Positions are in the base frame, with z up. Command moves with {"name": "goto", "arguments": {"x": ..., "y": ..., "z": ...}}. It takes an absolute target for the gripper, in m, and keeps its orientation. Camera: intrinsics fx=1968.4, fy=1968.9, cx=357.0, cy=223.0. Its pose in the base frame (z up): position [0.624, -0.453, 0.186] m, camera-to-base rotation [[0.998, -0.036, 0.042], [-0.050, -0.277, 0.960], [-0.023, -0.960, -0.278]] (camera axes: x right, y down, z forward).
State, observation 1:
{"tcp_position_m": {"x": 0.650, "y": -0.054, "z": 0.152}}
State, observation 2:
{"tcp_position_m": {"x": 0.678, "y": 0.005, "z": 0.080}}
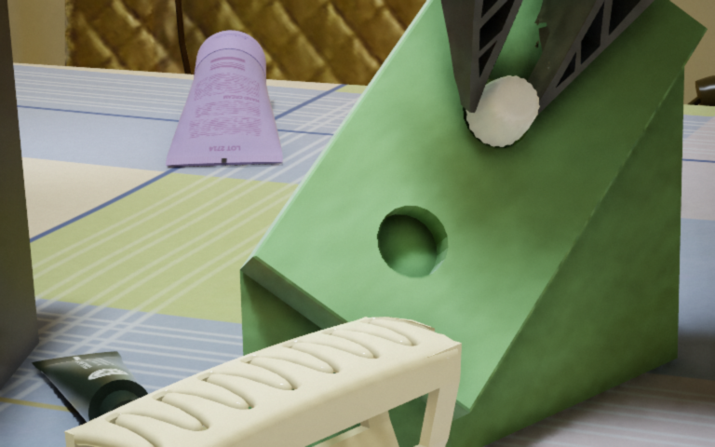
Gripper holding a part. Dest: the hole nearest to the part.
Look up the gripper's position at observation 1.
{"x": 0.650, "y": -0.054, "z": 0.152}

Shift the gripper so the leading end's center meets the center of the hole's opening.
{"name": "goto", "arguments": {"x": 0.679, "y": 0.008, "z": 0.080}}
